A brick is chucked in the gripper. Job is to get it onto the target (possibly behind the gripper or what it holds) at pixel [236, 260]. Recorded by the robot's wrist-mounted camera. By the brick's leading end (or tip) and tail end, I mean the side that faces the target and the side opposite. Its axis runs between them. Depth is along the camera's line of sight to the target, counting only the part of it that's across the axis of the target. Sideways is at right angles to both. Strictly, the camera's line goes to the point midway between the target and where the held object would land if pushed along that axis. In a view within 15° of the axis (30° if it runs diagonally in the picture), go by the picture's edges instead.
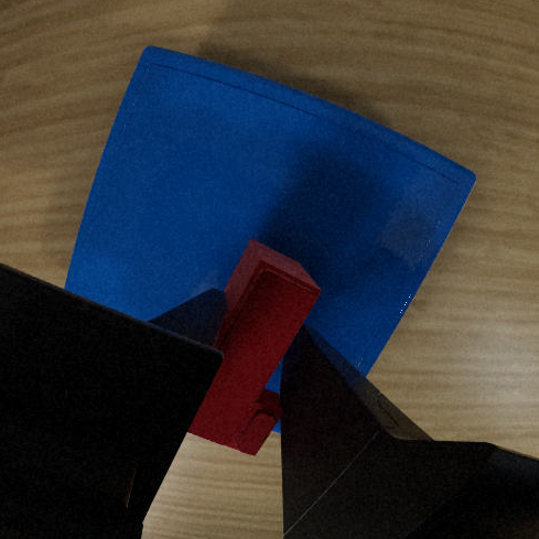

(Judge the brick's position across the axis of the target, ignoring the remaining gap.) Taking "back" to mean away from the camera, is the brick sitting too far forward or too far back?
too far back

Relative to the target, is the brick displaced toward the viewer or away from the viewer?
Away from the viewer

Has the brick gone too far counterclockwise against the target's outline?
No

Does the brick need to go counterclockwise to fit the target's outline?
Yes

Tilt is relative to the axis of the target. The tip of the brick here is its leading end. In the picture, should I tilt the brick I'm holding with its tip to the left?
No

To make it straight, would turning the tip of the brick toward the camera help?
Yes

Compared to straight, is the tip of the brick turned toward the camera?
No

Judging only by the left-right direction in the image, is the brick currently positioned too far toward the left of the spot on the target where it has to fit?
No

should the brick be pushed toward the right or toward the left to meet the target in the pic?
toward the left
